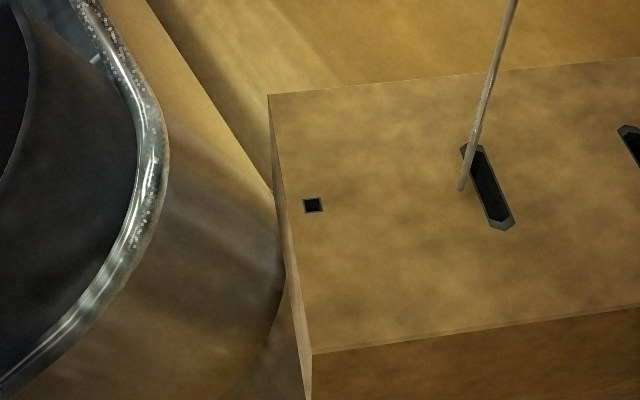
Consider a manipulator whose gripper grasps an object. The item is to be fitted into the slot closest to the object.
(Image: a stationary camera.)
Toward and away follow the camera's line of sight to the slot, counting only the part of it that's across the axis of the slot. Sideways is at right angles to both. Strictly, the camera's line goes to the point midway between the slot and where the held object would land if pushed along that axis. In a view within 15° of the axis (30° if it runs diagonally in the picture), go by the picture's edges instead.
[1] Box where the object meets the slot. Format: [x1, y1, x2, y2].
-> [300, 0, 610, 310]
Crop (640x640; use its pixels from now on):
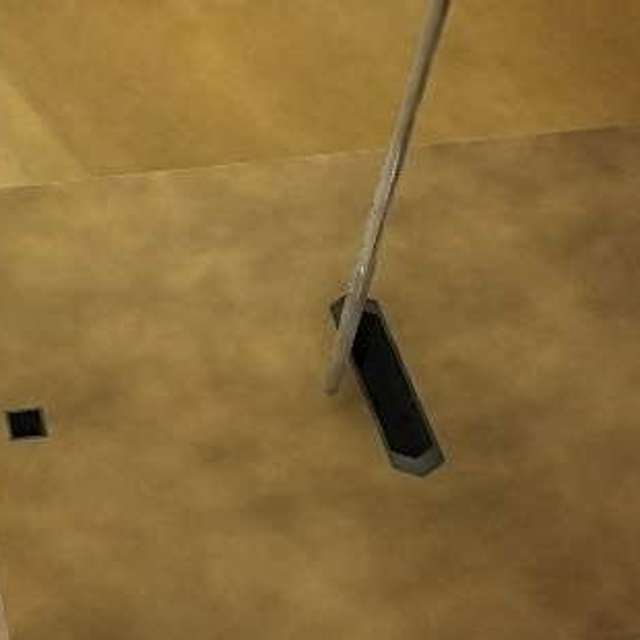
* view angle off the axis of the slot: 42°
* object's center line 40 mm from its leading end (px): (428, 53)
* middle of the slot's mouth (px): (384, 380)
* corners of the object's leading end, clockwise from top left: (348, 285), (361, 289), (336, 398), (322, 394)
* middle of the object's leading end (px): (342, 340)
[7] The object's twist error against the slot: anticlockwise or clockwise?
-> The twist error is clockwise.
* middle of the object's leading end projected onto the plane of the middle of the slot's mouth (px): (340, 347)
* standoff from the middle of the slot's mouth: 1 mm
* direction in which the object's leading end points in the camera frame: [-0.03, 0.62, 0.79]
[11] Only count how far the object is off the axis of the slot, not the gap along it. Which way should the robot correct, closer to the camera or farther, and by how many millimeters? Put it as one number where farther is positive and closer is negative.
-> -3 mm
